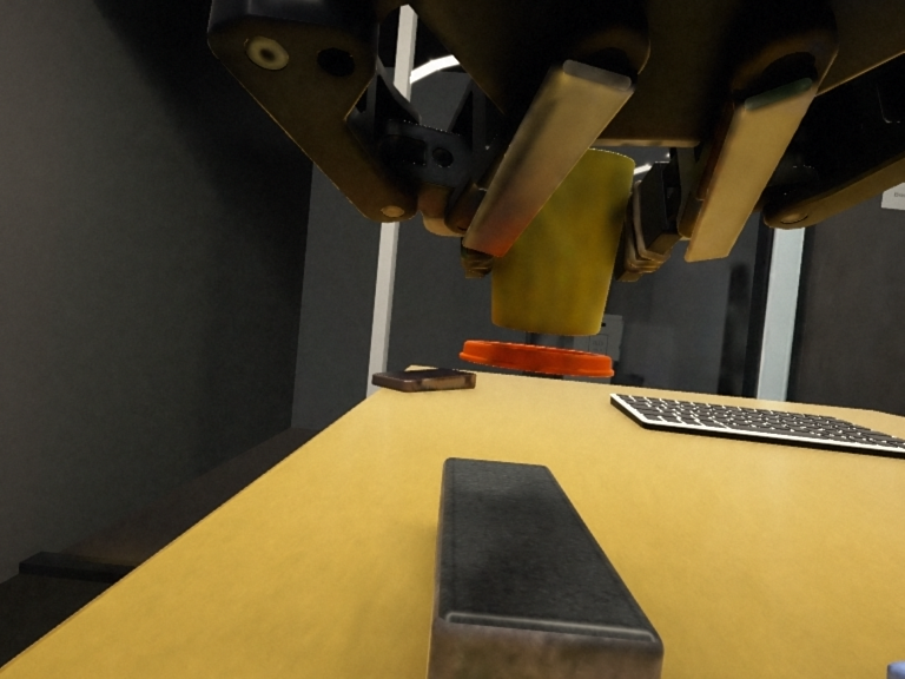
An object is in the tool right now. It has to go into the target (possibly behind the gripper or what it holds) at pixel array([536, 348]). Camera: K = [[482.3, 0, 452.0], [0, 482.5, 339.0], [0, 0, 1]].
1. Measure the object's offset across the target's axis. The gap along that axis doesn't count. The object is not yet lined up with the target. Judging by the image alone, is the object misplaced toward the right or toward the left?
Toward the right
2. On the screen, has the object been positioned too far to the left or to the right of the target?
It has been positioned too far to the right.
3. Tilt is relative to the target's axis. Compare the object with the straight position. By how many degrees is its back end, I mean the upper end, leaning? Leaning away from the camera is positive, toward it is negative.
-7°
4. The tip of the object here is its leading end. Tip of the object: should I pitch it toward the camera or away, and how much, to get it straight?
Toward, 7°
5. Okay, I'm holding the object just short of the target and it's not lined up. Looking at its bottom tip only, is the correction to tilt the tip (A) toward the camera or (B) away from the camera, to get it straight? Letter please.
A
